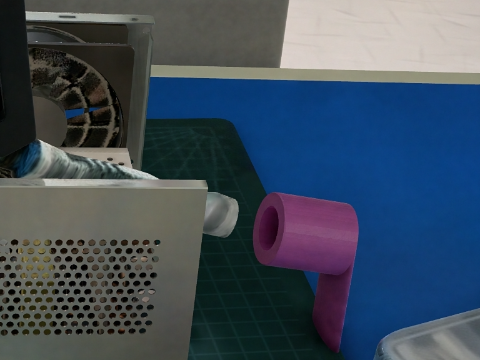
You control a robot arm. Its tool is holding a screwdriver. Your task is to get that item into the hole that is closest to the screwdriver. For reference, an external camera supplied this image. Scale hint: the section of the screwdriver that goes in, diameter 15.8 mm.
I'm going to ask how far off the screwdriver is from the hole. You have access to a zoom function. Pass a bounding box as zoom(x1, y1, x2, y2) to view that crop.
zoom(180, 160, 300, 280)
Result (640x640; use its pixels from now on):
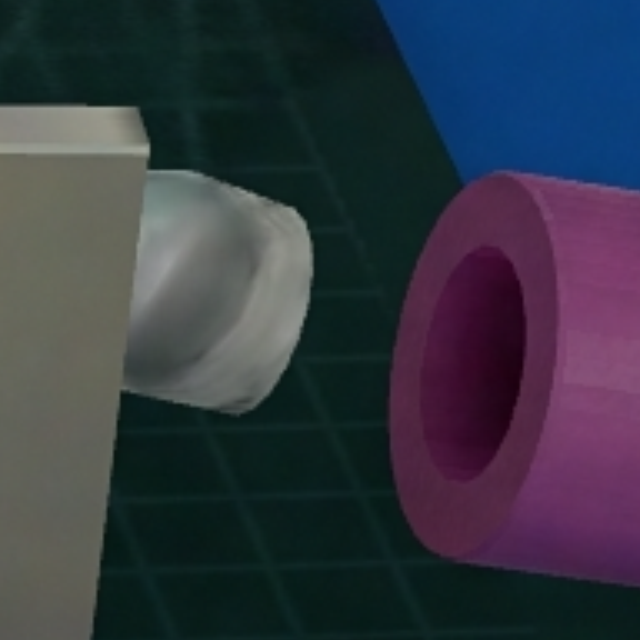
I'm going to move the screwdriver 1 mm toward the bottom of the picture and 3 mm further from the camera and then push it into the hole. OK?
Not yet. That move goes the wrong way. Tilt the screwdriver's rear end 7° toward the bottom of the picture, pivoting on its leading end. Shift the screwdriver 1 mm toward the bottom of the picture and 3 mm nearer to the camera. Then guide it straight in.
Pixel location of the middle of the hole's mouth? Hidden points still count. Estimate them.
(472, 364)
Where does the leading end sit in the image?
(266, 313)
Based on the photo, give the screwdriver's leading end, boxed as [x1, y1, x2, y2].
[214, 208, 320, 416]
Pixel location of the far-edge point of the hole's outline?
(422, 357)
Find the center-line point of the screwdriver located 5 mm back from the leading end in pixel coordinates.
(203, 294)
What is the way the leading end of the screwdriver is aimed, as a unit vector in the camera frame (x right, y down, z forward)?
[0.87, 0.26, 0.42]
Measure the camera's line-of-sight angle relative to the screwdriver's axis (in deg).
65
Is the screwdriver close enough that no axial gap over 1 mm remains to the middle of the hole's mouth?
No
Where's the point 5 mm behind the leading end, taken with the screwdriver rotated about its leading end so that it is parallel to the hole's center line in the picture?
(200, 303)
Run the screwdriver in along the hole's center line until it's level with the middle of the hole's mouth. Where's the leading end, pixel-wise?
(457, 341)
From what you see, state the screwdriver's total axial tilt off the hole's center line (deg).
7
